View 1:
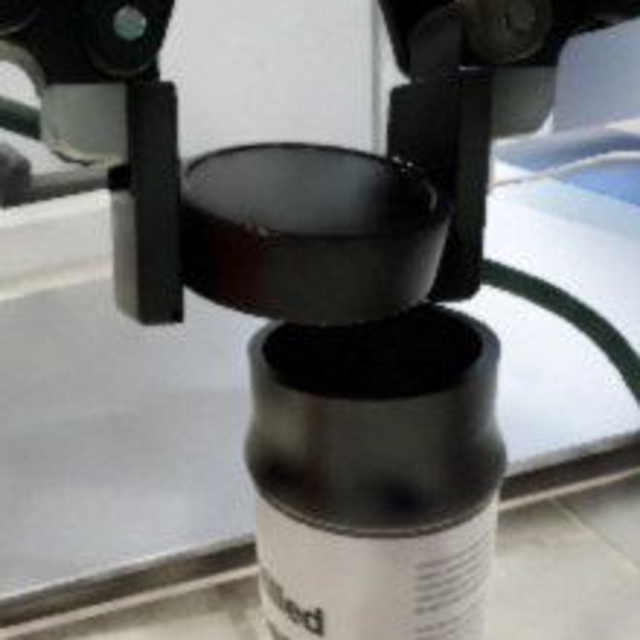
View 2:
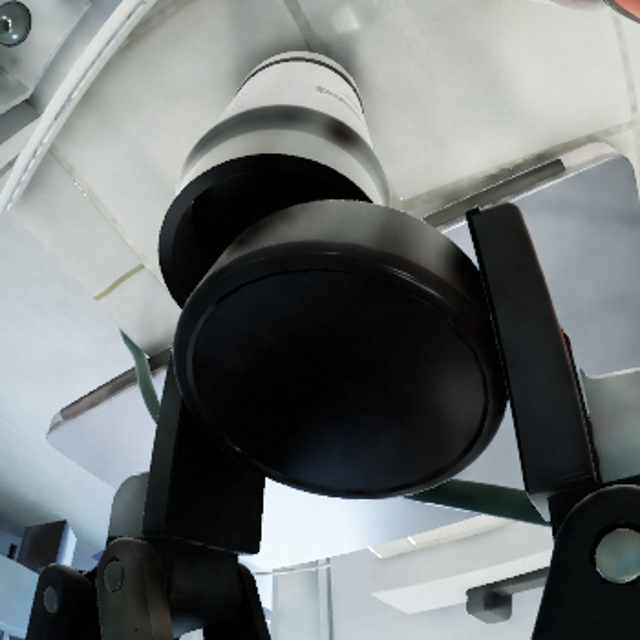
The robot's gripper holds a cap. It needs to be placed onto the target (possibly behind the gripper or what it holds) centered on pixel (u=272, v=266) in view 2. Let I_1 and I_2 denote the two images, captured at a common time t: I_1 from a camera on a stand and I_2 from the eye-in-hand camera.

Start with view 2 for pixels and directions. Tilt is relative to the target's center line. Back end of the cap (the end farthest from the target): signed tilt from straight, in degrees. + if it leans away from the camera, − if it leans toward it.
-4°

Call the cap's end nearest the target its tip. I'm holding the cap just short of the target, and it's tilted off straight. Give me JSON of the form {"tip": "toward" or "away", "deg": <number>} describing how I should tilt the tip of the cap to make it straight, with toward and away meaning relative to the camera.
{"tip": "toward", "deg": 4}

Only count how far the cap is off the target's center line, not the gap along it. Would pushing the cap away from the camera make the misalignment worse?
Yes

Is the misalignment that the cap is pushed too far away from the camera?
Yes

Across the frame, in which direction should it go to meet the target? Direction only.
left

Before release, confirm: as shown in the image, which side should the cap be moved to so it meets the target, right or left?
Left

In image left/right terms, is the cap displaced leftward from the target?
No

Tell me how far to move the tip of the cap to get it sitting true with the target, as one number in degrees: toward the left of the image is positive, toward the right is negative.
11°
